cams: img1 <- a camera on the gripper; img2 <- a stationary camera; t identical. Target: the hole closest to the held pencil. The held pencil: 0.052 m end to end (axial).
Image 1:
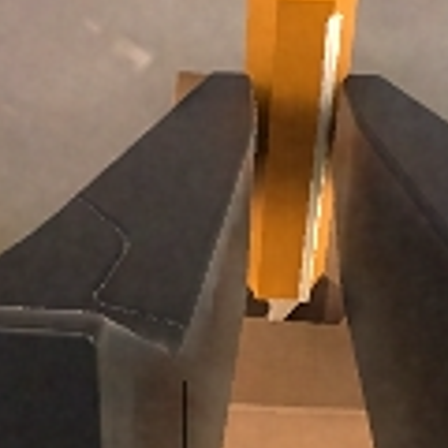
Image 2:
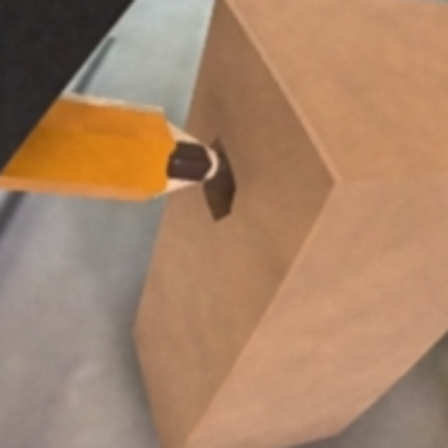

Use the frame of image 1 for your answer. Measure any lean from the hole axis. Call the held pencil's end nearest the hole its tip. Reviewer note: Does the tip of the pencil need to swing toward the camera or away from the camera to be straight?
The tip needs to swing 16° toward the camera.

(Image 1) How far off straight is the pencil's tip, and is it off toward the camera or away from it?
16°, away from the camera

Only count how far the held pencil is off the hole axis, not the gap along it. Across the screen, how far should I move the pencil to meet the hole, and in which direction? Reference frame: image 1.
4 mm to the right

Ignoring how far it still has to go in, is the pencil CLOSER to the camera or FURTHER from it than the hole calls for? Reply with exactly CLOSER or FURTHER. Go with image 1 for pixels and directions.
CLOSER

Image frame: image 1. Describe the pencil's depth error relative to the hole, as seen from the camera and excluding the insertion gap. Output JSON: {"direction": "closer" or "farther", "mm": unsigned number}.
{"direction": "closer", "mm": 8}
